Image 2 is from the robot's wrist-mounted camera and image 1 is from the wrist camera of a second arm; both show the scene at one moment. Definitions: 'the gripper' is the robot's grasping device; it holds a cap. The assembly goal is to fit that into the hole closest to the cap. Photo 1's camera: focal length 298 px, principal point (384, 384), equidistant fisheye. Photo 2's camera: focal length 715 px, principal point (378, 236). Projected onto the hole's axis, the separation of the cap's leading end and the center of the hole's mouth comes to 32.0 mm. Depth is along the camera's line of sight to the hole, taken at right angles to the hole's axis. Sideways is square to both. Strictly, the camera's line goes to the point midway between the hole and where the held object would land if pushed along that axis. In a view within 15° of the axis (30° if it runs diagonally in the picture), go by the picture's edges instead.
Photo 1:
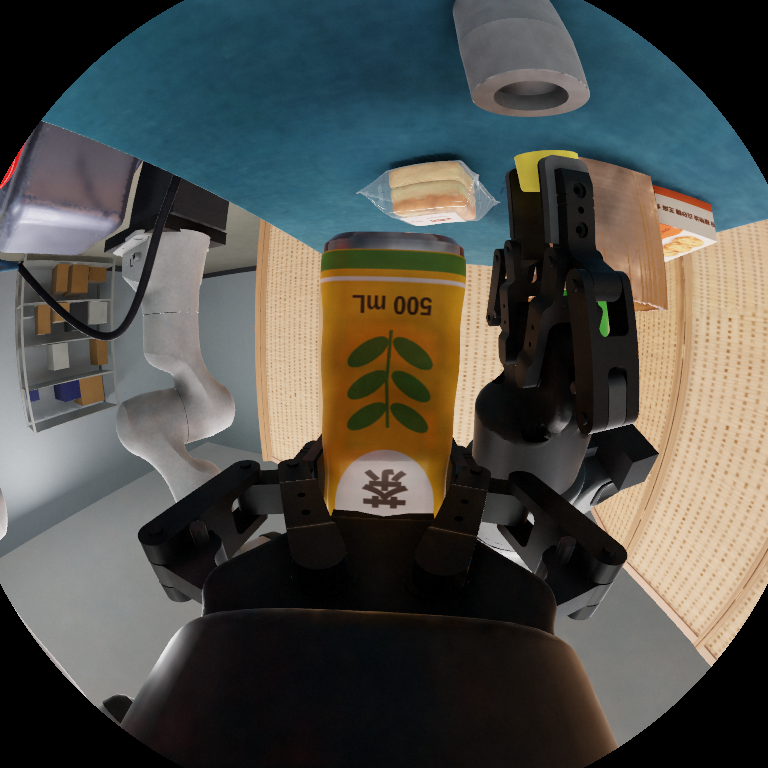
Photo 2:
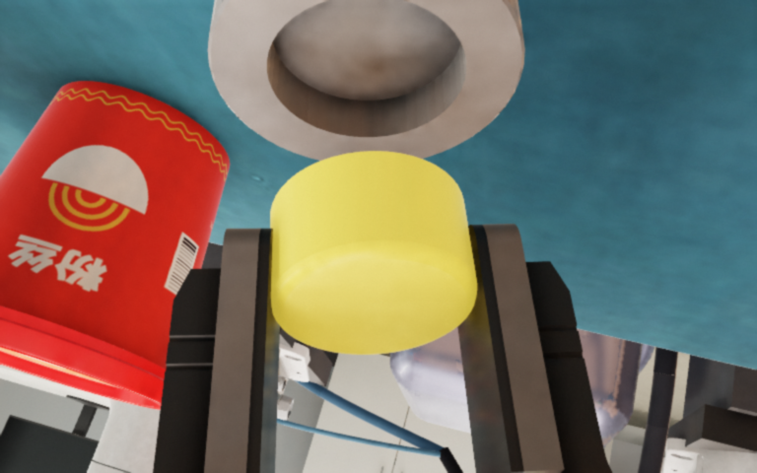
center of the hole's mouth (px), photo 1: (531, 97)
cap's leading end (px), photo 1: (545, 155)
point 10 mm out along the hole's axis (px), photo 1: (535, 114)
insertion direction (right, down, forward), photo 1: [-0.14, -0.88, -0.45]
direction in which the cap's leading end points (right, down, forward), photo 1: [-0.23, -0.84, -0.49]
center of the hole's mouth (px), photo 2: (366, 74)
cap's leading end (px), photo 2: (367, 216)
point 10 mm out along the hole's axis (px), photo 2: (366, 116)
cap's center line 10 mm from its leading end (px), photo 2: (372, 268)
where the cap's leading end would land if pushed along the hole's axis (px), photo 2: (367, 68)
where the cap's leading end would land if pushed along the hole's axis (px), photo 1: (534, 97)
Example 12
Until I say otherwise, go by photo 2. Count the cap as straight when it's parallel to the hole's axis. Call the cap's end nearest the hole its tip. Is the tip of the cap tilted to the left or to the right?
The tip is tilted to the left.
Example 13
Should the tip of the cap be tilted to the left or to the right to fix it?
The tip should be tilted to the right.
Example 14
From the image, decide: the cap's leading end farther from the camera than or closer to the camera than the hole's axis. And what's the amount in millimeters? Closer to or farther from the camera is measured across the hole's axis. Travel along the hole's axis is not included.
1.5 mm closer
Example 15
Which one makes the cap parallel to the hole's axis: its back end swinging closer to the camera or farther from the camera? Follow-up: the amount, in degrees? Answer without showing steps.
5.3° farther
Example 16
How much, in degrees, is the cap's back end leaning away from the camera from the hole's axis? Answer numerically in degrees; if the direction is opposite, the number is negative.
-5.3
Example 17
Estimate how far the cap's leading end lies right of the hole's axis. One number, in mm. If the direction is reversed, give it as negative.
0.2
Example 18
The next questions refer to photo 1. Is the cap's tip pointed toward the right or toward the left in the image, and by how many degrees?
Toward the left, 2.9°
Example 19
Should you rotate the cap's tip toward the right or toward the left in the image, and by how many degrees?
Toward the right, 2.9°
